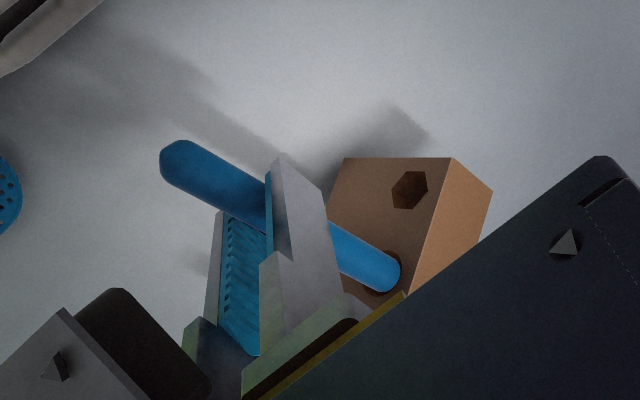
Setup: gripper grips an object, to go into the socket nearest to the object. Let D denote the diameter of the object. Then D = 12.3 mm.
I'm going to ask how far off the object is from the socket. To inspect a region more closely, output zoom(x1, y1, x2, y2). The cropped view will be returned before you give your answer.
zoom(330, 220, 450, 340)
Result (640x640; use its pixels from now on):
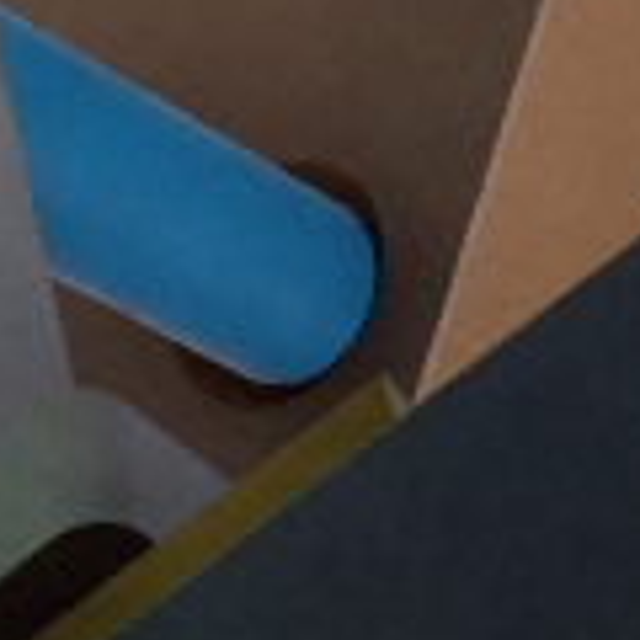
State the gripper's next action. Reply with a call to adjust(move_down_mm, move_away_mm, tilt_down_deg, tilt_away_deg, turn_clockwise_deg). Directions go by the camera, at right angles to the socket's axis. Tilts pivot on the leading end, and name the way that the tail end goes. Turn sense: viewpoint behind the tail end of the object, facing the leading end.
adjust(0.3, 3.1, -1, 2, 0)
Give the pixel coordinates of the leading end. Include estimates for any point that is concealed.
x=297, y=292
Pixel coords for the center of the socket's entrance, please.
x=274, y=284
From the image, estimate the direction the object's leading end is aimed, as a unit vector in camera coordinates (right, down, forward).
[0.64, 0.39, 0.66]
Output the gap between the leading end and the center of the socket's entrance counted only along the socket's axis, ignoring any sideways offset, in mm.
1.1 mm
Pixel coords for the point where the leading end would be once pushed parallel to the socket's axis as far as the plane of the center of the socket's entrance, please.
x=307, y=298
